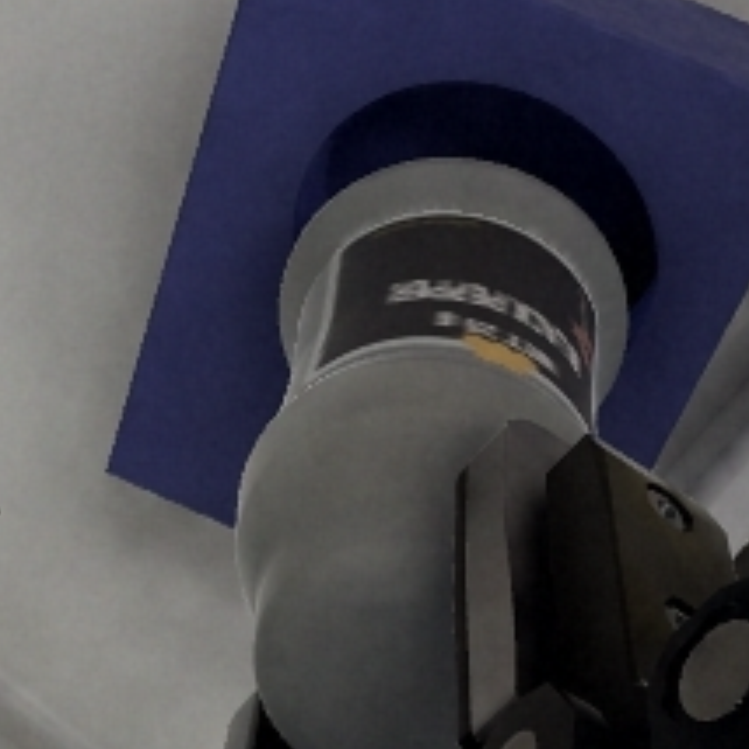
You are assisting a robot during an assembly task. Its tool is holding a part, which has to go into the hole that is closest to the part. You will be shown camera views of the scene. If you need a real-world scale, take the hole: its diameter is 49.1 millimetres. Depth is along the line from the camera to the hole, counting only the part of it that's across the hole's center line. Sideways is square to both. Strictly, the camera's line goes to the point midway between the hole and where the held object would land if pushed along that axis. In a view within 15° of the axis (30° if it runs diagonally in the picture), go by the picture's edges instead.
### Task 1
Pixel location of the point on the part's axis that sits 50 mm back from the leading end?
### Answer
(424, 552)
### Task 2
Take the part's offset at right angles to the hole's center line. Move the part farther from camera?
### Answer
No
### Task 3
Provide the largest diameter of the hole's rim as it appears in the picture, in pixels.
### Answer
372 px
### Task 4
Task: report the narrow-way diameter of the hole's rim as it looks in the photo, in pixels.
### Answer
323 px
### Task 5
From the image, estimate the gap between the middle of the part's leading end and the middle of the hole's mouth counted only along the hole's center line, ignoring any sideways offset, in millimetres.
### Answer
9.6 mm
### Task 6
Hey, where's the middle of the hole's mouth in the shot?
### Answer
(469, 256)
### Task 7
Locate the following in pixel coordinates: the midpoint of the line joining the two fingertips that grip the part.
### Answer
(440, 604)
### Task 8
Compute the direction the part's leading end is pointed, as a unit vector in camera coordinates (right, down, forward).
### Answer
[0.10, -0.45, 0.89]
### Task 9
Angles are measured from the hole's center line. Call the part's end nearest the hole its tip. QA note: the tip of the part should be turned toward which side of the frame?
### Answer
Right
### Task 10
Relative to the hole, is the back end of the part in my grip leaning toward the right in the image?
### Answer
Yes
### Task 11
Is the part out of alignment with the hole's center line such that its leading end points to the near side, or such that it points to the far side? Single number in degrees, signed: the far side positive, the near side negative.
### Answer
4
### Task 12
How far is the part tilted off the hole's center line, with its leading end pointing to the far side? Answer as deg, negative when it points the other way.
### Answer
4
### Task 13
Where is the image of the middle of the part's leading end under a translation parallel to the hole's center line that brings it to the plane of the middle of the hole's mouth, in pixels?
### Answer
(468, 279)
